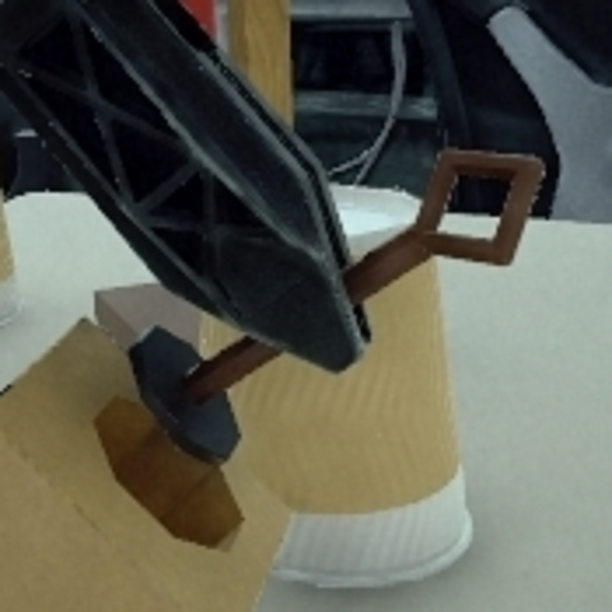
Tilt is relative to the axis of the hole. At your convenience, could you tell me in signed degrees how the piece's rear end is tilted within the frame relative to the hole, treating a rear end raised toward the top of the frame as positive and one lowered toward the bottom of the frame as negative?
-11°
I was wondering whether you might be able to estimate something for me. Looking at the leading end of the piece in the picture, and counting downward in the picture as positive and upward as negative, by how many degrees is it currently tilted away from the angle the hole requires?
-11°
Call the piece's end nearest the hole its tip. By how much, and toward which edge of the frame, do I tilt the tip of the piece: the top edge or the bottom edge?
11° toward the bottom edge
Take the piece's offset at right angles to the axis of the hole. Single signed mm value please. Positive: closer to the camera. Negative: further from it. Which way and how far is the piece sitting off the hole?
-6.0
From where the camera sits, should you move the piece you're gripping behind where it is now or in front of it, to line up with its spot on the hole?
In front
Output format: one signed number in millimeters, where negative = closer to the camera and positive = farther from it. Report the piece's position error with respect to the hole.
6.0
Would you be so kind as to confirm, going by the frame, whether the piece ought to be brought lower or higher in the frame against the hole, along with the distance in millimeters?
Lower, 7.3 mm
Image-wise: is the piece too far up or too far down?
Too far up
